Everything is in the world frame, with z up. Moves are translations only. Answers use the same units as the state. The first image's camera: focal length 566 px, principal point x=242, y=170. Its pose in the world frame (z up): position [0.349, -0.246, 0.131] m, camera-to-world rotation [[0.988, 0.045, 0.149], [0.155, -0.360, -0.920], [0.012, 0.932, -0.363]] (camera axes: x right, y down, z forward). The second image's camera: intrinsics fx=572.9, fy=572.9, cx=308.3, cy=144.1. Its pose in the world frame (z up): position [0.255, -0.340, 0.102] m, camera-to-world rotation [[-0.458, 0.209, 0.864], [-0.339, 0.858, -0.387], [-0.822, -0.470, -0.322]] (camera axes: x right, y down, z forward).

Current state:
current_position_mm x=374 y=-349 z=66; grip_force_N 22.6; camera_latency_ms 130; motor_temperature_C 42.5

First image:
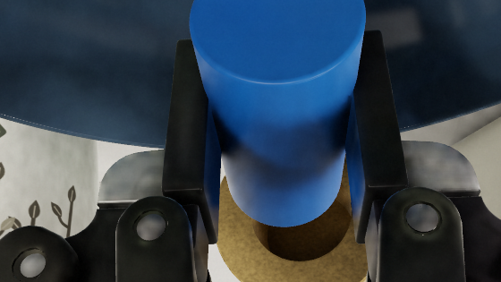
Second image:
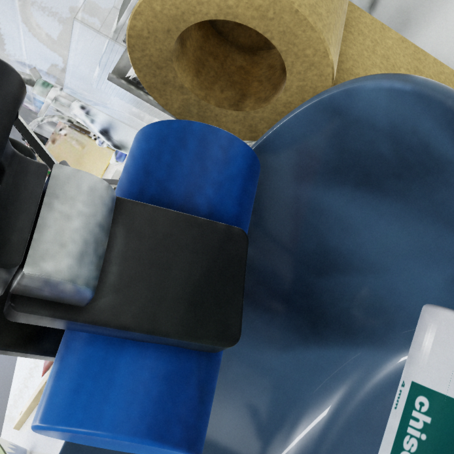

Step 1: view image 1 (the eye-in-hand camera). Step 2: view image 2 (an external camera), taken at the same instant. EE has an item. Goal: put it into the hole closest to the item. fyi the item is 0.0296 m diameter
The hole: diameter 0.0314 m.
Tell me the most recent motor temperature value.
42.5 C
